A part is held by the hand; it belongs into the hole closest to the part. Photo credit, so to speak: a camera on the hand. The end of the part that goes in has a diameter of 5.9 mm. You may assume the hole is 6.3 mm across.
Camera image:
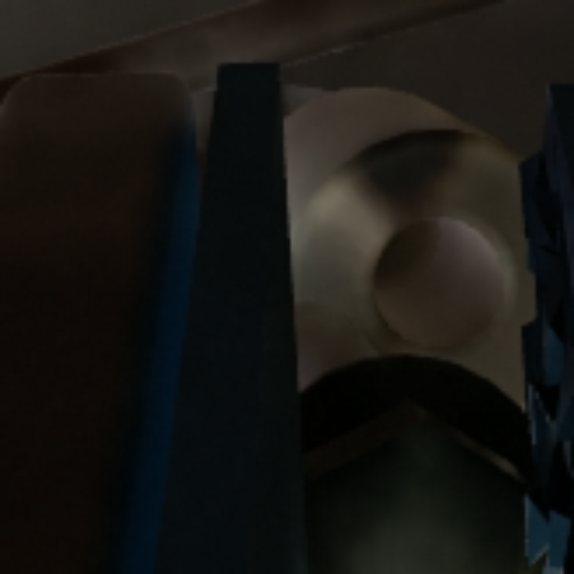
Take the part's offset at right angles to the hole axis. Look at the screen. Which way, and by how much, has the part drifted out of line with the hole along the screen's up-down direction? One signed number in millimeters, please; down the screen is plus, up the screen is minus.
+3.5 mm

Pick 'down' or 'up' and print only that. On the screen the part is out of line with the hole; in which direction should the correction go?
up

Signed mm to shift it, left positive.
-6.7 mm

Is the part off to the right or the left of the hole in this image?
The left

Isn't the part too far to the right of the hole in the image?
No
